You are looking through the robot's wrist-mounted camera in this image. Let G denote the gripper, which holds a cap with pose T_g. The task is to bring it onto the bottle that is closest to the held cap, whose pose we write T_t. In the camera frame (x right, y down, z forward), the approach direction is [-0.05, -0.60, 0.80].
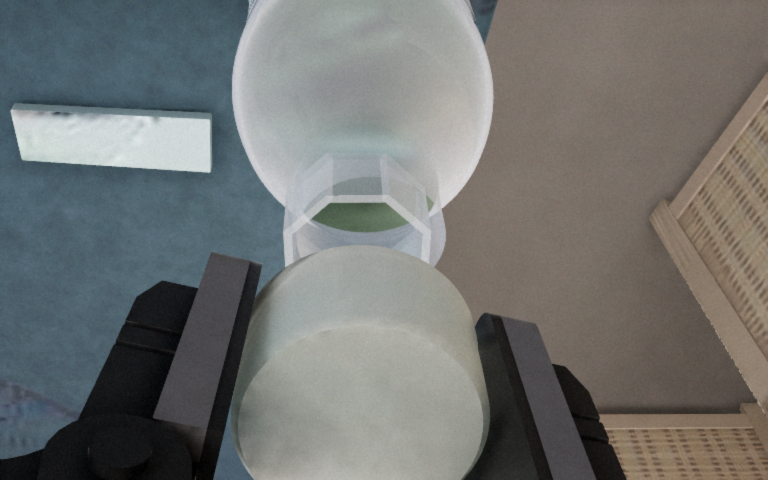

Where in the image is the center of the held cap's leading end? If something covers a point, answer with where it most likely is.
x=359, y=350
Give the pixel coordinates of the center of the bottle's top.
x=357, y=255
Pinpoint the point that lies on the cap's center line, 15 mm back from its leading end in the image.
x=360, y=419
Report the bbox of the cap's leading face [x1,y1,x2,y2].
[241, 245, 476, 443]
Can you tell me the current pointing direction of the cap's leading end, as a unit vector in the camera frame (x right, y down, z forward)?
[-0.04, -0.44, 0.90]
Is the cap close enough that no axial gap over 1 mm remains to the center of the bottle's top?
no
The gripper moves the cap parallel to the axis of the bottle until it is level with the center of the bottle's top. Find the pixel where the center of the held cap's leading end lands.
x=354, y=219
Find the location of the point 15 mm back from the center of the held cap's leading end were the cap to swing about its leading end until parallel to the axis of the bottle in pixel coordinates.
x=361, y=437
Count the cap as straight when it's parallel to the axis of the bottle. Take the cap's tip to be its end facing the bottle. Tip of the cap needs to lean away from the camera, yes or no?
No
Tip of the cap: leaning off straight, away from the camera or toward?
Away
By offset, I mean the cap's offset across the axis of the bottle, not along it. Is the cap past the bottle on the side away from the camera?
No
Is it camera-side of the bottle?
Yes.
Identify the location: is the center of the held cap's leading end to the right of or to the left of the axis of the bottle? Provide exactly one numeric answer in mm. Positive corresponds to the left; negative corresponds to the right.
0.3
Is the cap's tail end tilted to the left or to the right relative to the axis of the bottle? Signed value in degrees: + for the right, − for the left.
0
